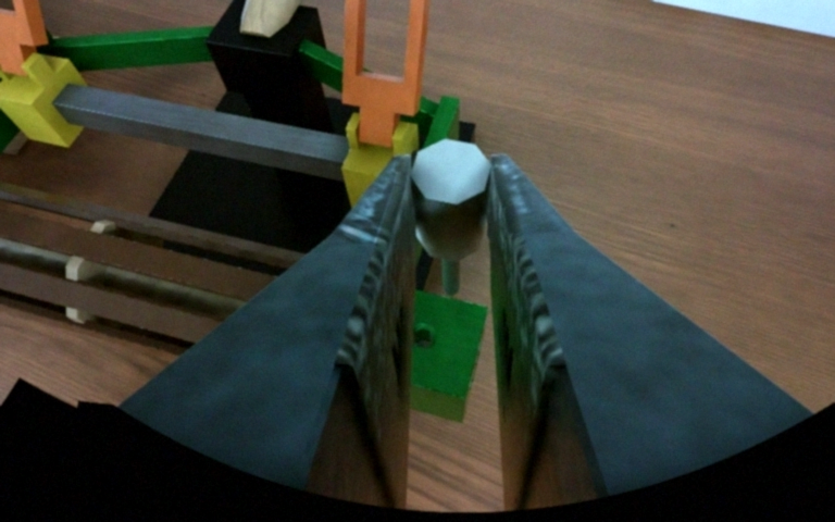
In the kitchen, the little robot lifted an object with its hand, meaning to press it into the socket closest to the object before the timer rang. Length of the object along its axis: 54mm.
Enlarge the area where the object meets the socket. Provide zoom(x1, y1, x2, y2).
zoom(370, 190, 550, 370)
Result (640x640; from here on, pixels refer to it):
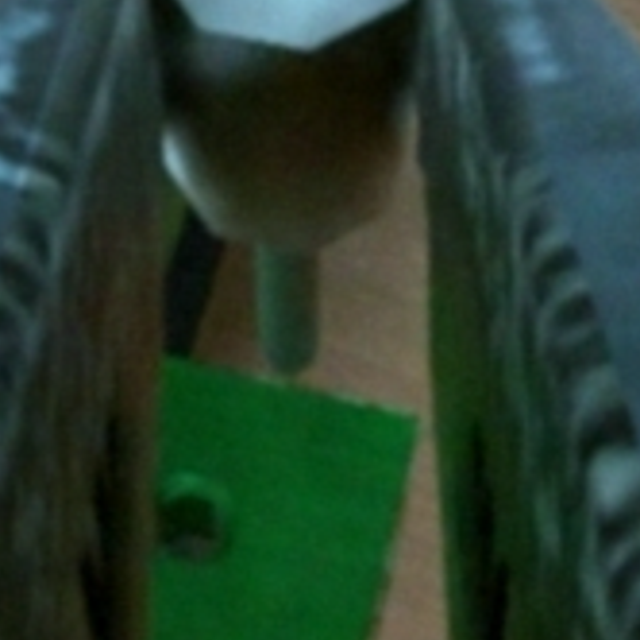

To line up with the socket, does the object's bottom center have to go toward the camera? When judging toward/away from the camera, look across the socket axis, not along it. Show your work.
Bottom at (291, 368), socket at (187, 522)
Gap along the axis ≈ 13.3 mm
Pushed straight in, it lands at (289, 440)
Its miss has a component of 78.3 px away from the camera
Scale that way ≈ 11.55 px/mm
Offset = 78.3 / 11.55 = 6.8 mm
Final answer: yes

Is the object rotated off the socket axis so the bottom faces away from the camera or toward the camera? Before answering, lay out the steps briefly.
Bottom at (291, 368)
30 mm back along its center line: (289, 166)
If it were straight, that would be at (295, 154)
The difference has a component of 11.6 px toward the camera
At about 13.7 px/mm, that's 11.6 / 13.7 = 0.8 mm
Its top leans asin(0.8 / 30) = 2° that way, so its bottom points away from the camera
Final answer: away

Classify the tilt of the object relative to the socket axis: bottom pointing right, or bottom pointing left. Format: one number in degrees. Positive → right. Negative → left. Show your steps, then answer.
Bottom at (291, 368)
30 mm back along its center line: (289, 166)
If it were straight, that would be at (295, 154)
The difference has a component of 7.0 px left
At about 16.1 px/mm, that's 7.0 / 16.1 = 0.4 mm
Its top leans asin(0.4 / 30) = 1° that way, so its bottom points right
Final answer: +1
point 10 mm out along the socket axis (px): (183, 472)
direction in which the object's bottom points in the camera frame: [0.06, 0.47, 0.88]
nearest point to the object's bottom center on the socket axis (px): (181, 454)
